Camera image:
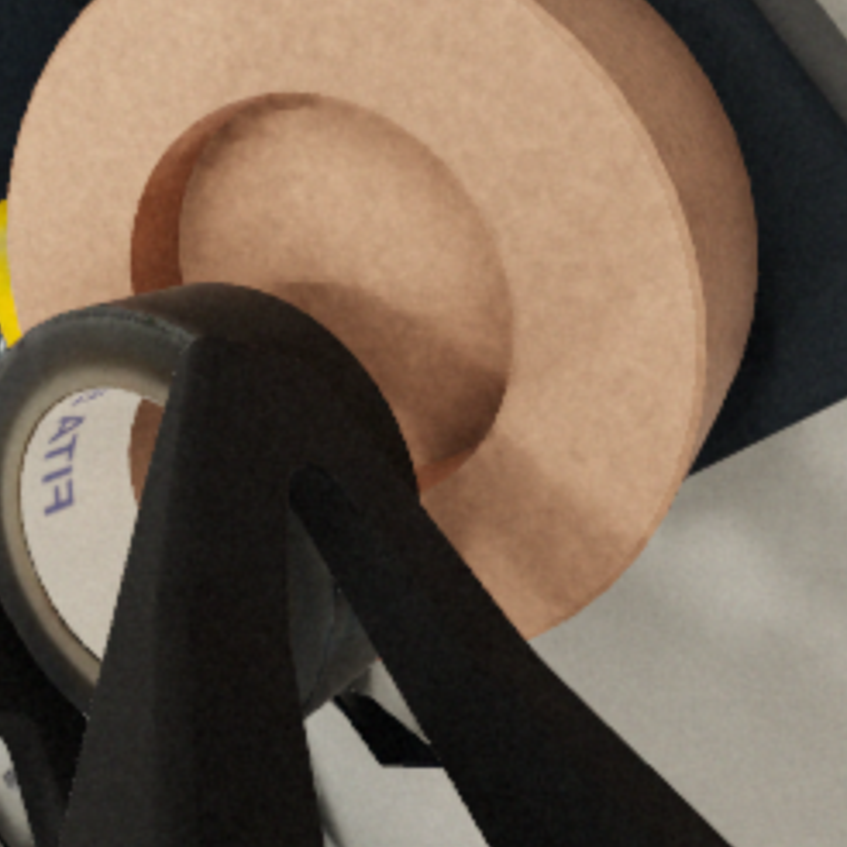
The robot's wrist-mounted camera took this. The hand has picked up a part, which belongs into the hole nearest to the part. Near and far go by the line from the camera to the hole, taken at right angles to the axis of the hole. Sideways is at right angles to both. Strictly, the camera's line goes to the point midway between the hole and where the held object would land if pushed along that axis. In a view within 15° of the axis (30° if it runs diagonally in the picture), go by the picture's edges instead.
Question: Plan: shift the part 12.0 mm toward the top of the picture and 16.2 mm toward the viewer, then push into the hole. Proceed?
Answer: No. Swing the part's back end 8° toward the bottom of the picture, pivoting on its leading end. Then make that move, and push it straight in.

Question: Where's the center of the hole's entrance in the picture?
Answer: [301, 318]

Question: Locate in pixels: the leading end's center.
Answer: [229, 501]

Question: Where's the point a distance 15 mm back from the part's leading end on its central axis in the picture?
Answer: [144, 546]

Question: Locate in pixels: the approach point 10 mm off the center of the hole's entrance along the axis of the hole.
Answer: [257, 346]

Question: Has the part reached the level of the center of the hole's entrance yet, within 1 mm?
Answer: No

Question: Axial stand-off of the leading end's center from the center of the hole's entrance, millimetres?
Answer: 10.6 mm

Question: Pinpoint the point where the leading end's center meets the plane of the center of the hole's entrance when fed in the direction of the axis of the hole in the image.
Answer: [274, 463]

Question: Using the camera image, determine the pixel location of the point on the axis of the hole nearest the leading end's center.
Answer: [255, 348]

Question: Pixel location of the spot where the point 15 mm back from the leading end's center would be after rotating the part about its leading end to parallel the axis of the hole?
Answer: [154, 562]

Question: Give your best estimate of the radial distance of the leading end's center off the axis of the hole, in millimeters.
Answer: 20.1 mm
